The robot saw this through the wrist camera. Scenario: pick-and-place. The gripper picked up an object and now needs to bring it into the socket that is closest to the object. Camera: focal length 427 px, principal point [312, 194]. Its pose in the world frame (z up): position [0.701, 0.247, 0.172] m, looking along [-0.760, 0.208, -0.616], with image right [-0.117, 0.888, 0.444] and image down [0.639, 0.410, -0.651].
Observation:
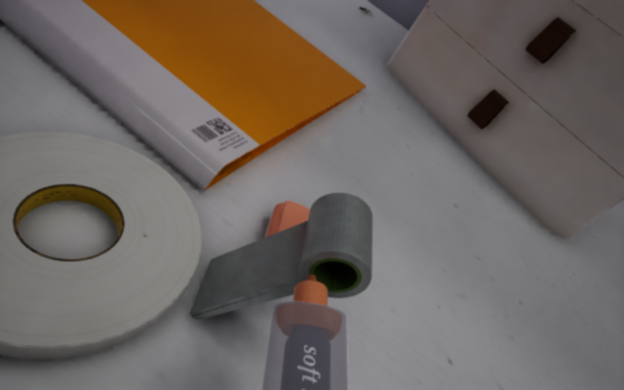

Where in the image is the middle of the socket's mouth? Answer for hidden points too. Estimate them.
[335, 276]

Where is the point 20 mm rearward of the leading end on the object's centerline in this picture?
[309, 324]

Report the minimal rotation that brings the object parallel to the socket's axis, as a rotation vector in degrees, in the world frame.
[0, 1, -4]

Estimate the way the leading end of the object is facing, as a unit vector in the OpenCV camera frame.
[0.04, -0.65, 0.76]

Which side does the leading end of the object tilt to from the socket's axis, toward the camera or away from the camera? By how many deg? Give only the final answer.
Toward, 0.6°

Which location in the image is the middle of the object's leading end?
[312, 275]

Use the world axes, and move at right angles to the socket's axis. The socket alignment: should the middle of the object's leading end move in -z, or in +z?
+z

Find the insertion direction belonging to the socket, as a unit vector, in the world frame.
[-1.00, 0.00, 0.00]

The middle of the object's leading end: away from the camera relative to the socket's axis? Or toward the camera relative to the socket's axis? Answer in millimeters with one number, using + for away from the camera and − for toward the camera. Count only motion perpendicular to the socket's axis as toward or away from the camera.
0.6

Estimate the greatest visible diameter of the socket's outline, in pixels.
44 px

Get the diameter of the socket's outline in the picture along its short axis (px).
28 px

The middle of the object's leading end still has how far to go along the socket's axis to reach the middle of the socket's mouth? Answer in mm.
0.7 mm

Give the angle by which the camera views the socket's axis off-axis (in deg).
50.7°

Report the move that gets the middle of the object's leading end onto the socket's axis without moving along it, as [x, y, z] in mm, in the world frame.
[0.0, 7.4, 3.8]

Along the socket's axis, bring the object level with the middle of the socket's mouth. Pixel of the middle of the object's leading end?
[312, 273]
